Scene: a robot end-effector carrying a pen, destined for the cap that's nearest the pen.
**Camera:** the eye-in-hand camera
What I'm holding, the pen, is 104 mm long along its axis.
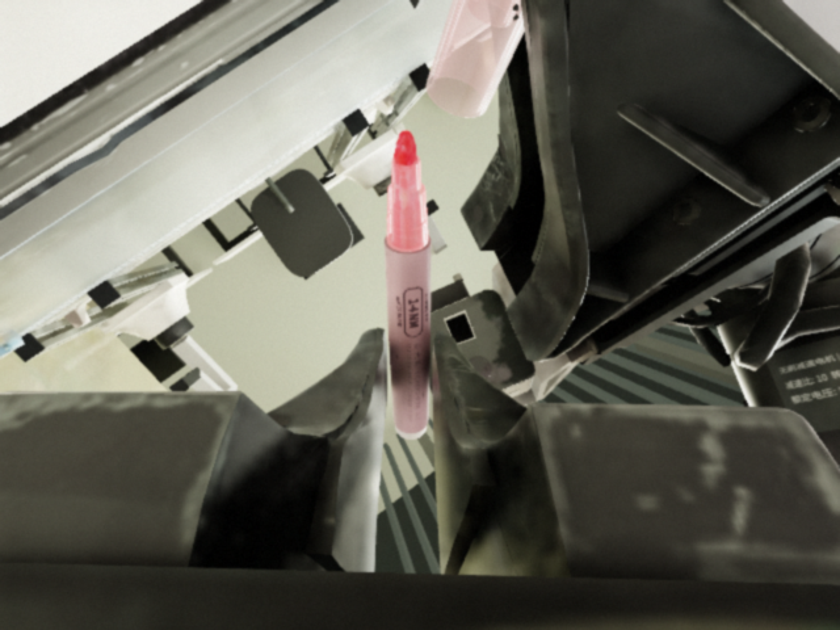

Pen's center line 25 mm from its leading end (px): (408, 235)
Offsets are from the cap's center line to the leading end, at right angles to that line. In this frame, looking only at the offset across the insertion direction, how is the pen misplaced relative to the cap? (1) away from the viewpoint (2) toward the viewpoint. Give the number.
2
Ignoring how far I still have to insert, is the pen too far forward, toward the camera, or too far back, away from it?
It's too far forward.
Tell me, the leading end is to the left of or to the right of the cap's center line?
Left
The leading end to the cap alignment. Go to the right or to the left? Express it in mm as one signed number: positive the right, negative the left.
7
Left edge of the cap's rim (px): (430, 84)
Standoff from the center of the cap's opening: 9 mm
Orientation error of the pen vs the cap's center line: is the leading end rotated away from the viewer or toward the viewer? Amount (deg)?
12° away
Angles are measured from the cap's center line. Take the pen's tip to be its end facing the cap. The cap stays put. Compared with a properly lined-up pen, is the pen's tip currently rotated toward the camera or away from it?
The tip is rotated 12° away from the camera.
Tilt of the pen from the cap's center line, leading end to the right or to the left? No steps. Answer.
Left
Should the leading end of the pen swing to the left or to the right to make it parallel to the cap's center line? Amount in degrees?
19° right
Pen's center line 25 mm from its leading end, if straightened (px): (379, 214)
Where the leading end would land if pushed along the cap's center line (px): (418, 93)
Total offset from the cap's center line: 8 mm
